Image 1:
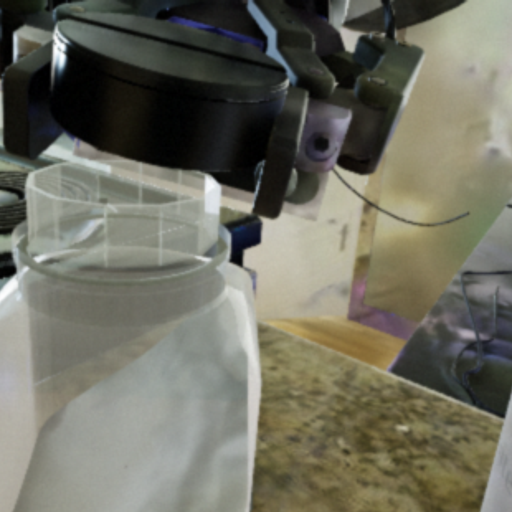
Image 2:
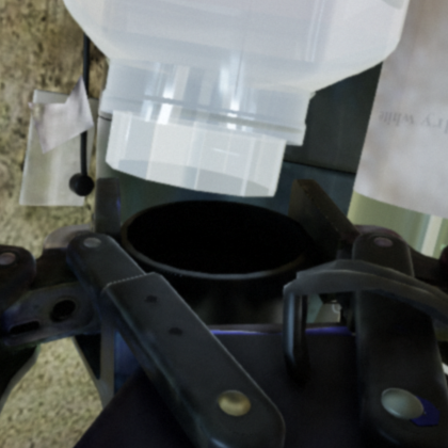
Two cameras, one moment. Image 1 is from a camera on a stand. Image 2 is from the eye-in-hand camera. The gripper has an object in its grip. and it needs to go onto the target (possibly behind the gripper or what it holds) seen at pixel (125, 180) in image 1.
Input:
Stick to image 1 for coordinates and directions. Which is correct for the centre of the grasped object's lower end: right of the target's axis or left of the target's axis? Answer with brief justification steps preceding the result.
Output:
Leading end at (164, 124), target at (125, 180)
Gap along the axis ≈ 14.7 mm
Pushed straight on, it lands at (163, 181)
Its miss has a component of 38.1 px right
Scale that way ≈ 3.93 px/mm
Offset = 38.1 / 3.93 = 9.7 mm
Final answer: Right

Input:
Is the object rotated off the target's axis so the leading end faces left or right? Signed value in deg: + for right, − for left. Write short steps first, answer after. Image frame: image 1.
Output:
Leading end at (164, 124)
10 mm back along its center line: (171, 85)
If it were straight, that would be at (165, 83)
The difference has a component of 5.4 px right
At about 4.14 px/mm, that's 5.4 / 4.14 = 1.3 mm
Its back end leans asin(1.3 / 10) = 7° that way, so its leading end points left
Final answer: -7

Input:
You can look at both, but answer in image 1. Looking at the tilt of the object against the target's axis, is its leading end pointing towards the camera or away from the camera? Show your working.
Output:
If it were straight, the object would be seen about 81° from end-on
It's seen about 71° from end-on
Its back end leans 81 - 71 = 10° towards the camera, so its leading end points away from the camera
Final answer: Away

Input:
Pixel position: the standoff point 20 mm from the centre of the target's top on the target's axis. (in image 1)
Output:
(125, 100)

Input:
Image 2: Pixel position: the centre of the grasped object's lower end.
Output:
(214, 232)

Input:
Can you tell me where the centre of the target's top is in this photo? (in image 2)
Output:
(190, 175)

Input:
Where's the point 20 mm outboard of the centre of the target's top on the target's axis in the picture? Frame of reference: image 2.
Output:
(178, 243)

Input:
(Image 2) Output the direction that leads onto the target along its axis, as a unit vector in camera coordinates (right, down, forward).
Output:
[0.17, -0.97, -0.15]

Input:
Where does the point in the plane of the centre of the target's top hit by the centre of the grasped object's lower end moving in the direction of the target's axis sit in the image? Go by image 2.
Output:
(224, 182)
